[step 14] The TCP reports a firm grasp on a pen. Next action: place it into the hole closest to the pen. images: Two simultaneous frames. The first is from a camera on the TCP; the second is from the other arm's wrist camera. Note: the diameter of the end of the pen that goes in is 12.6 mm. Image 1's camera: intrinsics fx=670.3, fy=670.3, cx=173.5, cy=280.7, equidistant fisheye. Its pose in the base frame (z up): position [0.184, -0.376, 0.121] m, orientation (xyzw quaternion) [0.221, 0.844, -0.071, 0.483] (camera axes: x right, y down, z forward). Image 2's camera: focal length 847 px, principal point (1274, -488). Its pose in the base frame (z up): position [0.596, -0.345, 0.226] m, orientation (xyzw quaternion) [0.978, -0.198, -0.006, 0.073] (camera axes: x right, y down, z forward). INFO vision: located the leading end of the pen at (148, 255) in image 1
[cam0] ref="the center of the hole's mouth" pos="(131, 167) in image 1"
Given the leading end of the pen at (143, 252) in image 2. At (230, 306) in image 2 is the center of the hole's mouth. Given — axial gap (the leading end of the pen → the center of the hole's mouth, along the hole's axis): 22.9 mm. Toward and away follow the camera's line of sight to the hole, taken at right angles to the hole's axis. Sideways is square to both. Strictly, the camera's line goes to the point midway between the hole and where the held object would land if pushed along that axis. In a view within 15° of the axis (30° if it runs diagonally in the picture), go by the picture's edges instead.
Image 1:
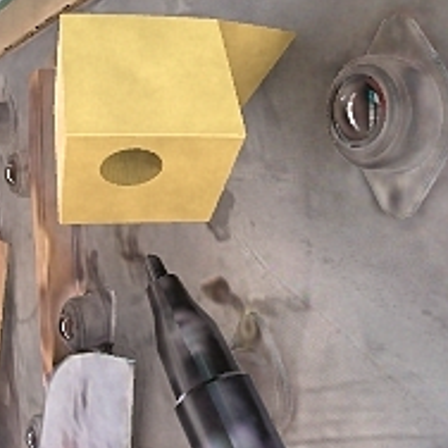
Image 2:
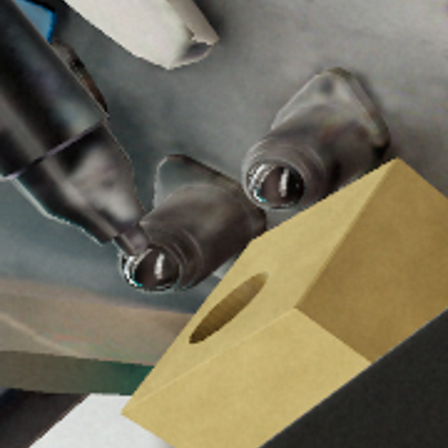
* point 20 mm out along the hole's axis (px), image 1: (140, 248)
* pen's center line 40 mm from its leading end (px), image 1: (234, 440)
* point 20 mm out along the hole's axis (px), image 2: (160, 258)
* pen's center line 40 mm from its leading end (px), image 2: (28, 114)
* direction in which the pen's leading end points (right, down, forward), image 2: [0.51, 0.86, 0.10]
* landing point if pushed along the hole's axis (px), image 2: (222, 308)
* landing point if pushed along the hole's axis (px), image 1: (137, 161)
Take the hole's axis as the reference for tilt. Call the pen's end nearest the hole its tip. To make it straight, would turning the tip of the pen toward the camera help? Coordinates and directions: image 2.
No
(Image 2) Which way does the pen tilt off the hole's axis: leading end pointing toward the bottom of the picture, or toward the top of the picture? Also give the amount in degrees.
down, 9°
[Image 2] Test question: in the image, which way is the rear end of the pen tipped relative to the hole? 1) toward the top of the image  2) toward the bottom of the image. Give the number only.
1
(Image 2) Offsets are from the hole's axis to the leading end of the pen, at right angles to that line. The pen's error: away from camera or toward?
Away from the camera.
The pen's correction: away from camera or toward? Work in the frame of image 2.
Toward the camera.
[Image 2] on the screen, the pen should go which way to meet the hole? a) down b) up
b
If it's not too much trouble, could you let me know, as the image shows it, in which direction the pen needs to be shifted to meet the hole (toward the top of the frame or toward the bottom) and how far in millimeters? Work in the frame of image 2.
Toward the top of the frame, 1 mm
